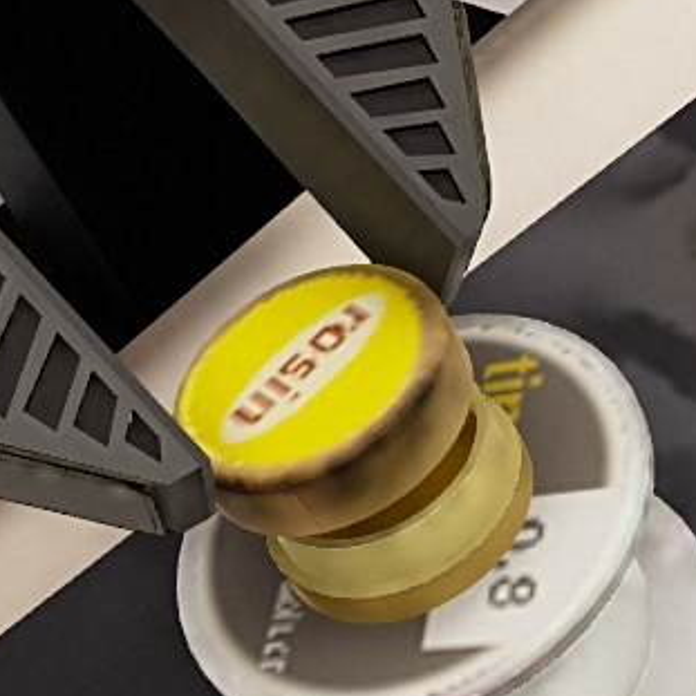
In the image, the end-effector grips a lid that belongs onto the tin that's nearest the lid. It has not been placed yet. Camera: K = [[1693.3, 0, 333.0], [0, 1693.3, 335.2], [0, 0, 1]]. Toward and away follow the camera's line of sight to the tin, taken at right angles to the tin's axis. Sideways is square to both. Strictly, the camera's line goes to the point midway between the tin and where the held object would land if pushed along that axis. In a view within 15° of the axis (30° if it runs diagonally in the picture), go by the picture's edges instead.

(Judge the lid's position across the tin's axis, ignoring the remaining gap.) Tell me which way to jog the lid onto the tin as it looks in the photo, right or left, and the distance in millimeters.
Right, 1.4 millimeters
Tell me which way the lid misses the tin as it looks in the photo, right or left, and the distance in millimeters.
Left, 1.4 millimeters
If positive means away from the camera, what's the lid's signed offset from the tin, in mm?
-3.2 mm
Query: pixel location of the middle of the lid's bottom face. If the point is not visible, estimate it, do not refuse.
(335, 417)
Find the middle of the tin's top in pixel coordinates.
(368, 447)
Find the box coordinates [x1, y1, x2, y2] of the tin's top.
[253, 355, 486, 547]
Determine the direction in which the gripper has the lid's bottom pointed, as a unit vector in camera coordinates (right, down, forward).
[0.40, 0.67, 0.62]
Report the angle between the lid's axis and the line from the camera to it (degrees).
49°
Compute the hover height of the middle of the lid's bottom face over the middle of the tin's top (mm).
8.7 mm
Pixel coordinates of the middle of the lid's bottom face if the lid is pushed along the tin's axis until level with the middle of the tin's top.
(367, 471)
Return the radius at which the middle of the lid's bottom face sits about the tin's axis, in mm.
3.5 mm
